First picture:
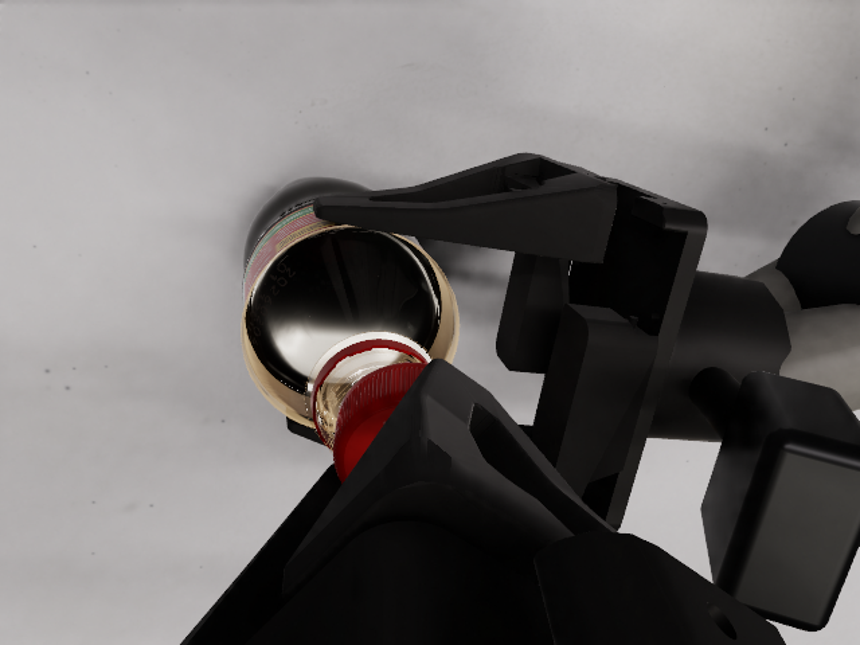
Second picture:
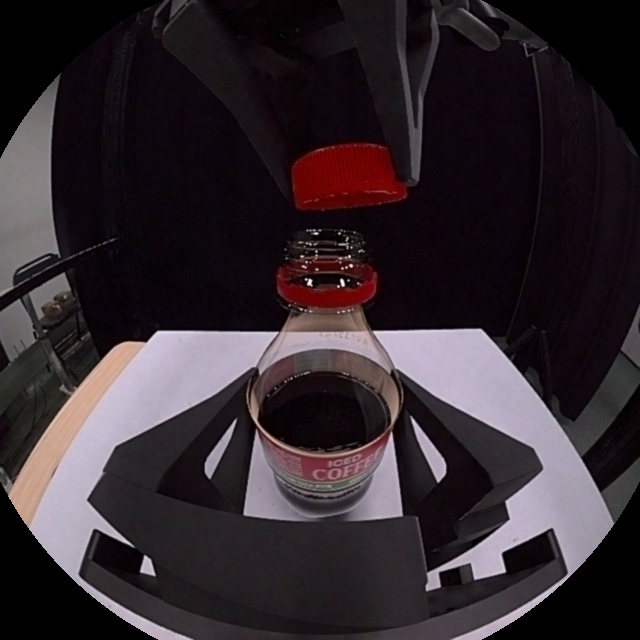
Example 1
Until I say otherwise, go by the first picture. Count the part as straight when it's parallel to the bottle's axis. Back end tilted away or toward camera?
away
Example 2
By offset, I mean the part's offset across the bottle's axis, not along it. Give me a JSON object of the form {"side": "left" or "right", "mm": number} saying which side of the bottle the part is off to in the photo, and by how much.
{"side": "right", "mm": 5}
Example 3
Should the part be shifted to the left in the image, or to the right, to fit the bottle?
It should be shifted to the left.
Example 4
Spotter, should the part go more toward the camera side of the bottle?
No
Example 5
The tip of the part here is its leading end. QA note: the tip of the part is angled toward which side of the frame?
Right
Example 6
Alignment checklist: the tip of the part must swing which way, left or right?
left
